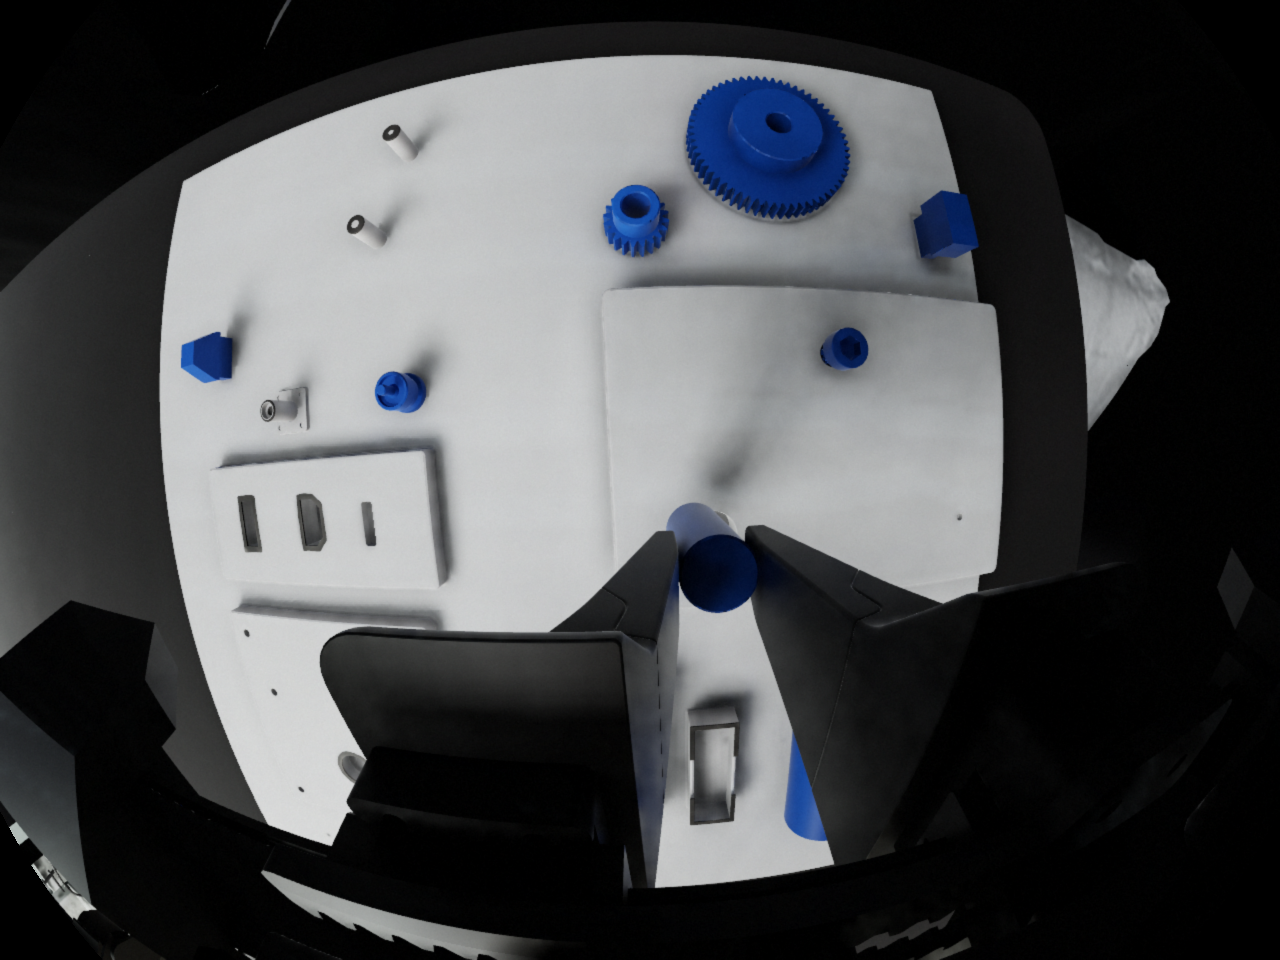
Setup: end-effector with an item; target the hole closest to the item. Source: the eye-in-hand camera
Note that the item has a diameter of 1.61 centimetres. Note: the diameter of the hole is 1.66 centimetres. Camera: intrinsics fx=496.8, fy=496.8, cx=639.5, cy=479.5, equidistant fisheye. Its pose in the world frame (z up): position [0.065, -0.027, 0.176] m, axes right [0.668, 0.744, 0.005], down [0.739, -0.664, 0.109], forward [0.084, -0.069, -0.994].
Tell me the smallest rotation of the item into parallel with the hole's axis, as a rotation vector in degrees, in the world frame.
[1, 1, 0]
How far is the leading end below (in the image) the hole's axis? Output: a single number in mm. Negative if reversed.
-5.3
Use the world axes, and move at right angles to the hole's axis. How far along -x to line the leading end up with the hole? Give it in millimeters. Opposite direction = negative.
-8.9
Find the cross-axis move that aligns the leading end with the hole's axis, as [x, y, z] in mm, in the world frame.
[8.9, 2.1, 0.0]
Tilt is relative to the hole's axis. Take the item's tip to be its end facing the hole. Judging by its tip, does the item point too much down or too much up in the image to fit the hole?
down
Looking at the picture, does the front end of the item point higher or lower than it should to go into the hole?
lower
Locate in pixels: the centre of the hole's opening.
(711, 536)
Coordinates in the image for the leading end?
(693, 529)
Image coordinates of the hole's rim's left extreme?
(685, 536)
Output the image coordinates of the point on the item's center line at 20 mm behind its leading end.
(701, 543)
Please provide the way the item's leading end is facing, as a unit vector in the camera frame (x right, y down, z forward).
[0.00, -0.08, 1.00]
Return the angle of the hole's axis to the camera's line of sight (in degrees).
15
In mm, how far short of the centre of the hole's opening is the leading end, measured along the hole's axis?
13.5 mm
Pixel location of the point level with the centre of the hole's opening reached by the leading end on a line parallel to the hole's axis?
(688, 520)
